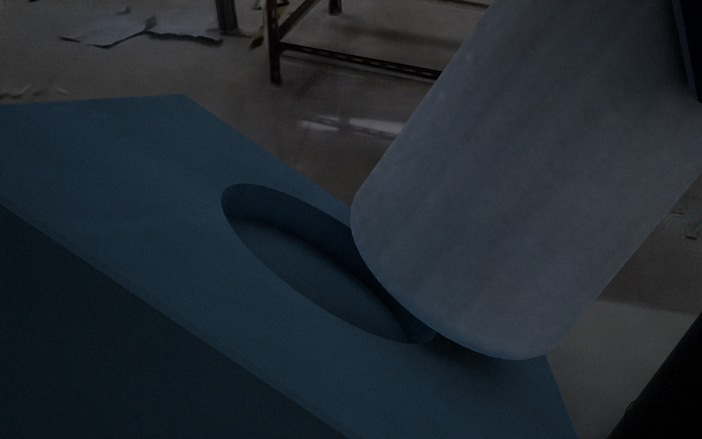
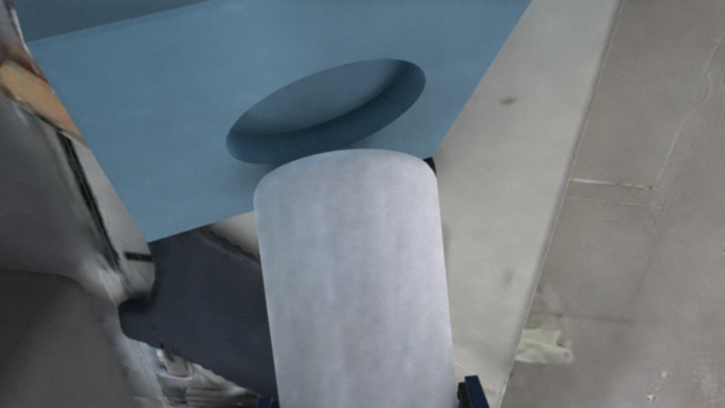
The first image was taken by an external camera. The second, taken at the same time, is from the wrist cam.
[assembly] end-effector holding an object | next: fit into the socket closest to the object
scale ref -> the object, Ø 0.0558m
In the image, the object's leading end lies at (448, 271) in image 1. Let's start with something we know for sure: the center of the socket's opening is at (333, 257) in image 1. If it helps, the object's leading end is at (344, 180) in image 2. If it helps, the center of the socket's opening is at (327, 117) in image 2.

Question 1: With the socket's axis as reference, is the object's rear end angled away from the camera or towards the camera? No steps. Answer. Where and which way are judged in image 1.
towards
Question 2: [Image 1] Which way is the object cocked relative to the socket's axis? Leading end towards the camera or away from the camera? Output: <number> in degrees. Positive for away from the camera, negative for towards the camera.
14
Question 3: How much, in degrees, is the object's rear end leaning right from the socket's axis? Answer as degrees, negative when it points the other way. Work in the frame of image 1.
-1
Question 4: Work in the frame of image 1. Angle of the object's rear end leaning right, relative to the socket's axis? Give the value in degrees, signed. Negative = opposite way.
-1
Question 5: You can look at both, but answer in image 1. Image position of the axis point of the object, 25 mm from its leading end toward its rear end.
(512, 188)
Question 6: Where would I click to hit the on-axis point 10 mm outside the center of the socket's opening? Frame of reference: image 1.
(357, 222)
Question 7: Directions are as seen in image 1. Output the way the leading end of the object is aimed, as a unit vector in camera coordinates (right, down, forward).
[-0.47, 0.74, 0.48]
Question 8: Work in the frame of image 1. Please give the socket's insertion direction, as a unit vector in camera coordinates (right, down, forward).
[-0.55, 0.80, 0.25]
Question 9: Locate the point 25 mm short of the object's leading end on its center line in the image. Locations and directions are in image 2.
(353, 259)
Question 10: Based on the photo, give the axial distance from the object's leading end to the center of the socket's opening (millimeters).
11.7
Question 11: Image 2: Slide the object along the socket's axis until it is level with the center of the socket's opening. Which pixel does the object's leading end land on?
(331, 146)
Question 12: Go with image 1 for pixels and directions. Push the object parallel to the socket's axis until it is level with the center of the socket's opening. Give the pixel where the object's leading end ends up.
(419, 309)
